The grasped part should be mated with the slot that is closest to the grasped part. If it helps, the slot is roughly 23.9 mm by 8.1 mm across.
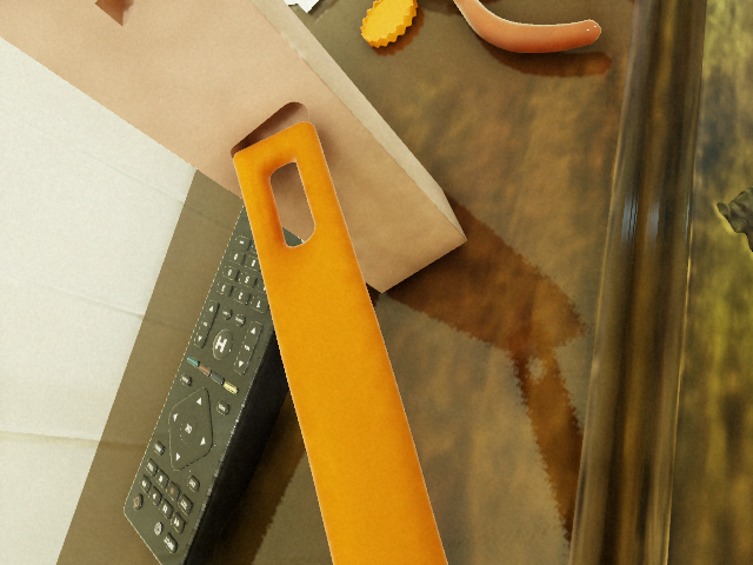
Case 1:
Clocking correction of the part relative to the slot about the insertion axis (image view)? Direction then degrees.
CCW 12.4 deg
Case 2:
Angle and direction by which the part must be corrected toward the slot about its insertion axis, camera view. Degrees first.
12.4° counterclockwise
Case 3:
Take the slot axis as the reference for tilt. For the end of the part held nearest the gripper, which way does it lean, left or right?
right
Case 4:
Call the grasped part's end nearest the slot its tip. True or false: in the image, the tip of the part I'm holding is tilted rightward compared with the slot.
False
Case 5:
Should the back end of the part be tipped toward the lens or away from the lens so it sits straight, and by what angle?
Toward the lens, 11.5°
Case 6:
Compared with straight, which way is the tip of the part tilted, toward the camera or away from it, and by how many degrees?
Toward the camera, 11.5°
